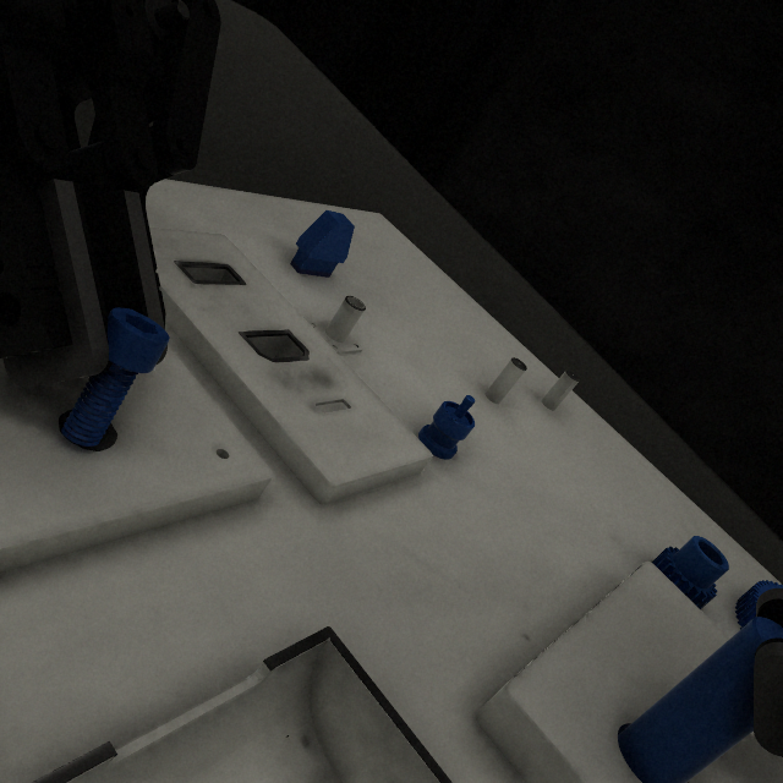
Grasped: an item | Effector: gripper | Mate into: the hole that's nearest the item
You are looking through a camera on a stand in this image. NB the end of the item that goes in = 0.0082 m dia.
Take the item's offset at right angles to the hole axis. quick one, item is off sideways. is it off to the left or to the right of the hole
to the left

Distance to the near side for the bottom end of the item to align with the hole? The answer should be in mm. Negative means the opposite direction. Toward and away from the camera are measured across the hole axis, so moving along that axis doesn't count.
-5

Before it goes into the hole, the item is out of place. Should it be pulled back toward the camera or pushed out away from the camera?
Pushed out

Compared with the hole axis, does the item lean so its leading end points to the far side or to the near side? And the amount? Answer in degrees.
near side, 13°

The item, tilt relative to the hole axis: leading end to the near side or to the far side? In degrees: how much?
near side, 13°
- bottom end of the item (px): (80, 436)
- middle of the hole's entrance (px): (88, 429)
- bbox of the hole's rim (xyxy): [67, 415, 108, 443]
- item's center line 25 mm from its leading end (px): (134, 338)
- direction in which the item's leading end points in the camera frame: [-0.54, 0.81, 0.23]
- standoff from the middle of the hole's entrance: 1 mm
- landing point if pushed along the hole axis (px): (78, 440)
